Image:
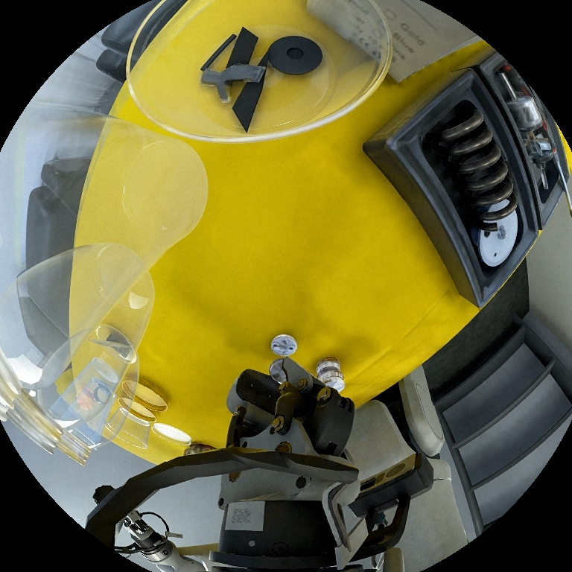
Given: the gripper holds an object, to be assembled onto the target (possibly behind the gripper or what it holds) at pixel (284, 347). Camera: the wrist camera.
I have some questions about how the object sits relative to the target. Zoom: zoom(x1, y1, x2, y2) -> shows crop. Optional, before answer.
zoom(230, 310, 330, 410)
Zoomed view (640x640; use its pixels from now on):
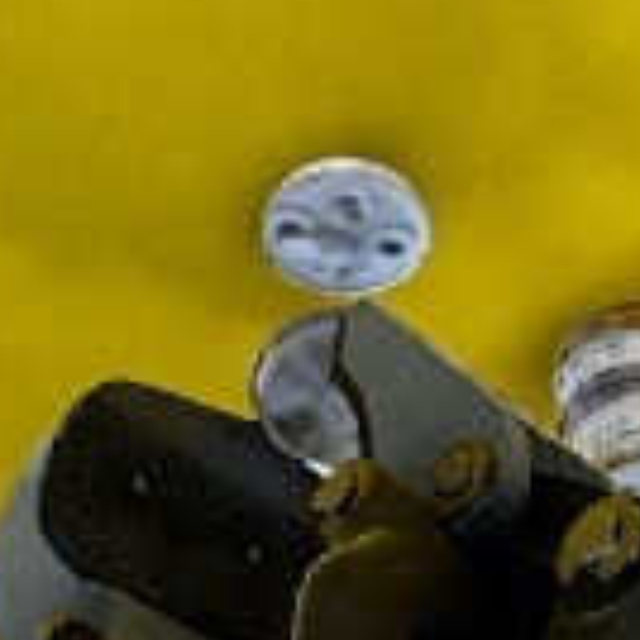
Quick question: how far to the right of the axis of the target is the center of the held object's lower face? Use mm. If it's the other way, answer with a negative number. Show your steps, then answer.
Leading end at (344, 377), target at (345, 241)
Gap along the axis ≈ 29.0 mm
Pushed straight on, it lands at (345, 233)
Its miss has a component of 0.2 px right
Scale that way ≈ 6.52 px/mm
Offset = 0.2 / 6.52 = 0.0 mm
Answer: 0.0
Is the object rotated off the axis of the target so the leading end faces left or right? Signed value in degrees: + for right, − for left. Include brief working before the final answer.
Leading end at (344, 377)
10 mm back along its center line: (344, 424)
If it were straight, that would be at (343, 433)
The difference has a component of 1.1 px right
At about 7.57 px/mm, that's 1.1 / 7.57 = 0.1 mm
Its tail end leans asin(0.1 / 10) = 1° that way, so its leading end points left
Answer: -1
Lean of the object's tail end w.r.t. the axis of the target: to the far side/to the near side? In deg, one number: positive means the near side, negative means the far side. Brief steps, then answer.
If it were straight, the object would be seen about 50° from end-on
It's seen about 40° from end-on
Its tail end leans 50 - 40 = 10° to the near side, so its leading end points to the far side
Answer: 10
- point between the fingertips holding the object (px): (333, 370)
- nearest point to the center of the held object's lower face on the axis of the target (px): (344, 384)
